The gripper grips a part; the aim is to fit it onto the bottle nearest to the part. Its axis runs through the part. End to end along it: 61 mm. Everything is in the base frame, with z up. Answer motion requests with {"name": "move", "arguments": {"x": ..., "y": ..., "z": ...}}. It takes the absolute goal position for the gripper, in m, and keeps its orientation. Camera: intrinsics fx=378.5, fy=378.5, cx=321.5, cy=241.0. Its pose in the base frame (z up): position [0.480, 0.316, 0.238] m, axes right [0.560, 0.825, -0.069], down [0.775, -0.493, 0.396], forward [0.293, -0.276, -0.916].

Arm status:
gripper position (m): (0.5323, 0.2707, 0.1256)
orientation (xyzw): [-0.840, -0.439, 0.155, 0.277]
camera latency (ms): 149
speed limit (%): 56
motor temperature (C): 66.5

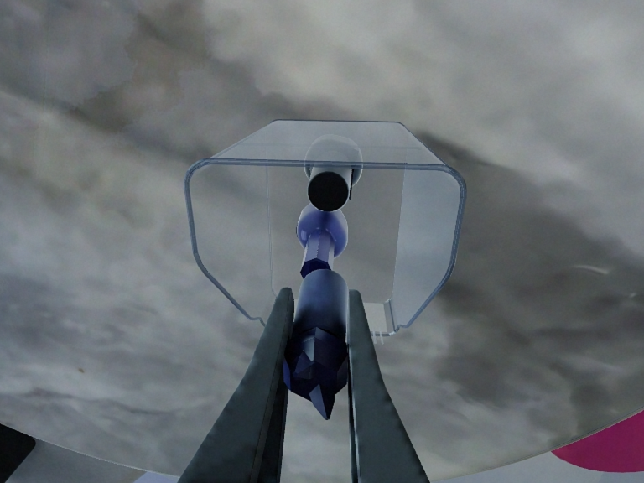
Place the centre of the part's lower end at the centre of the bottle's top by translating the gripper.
{"name": "move", "arguments": {"x": 0.5328, "y": 0.2638, "z": 0.1021}}
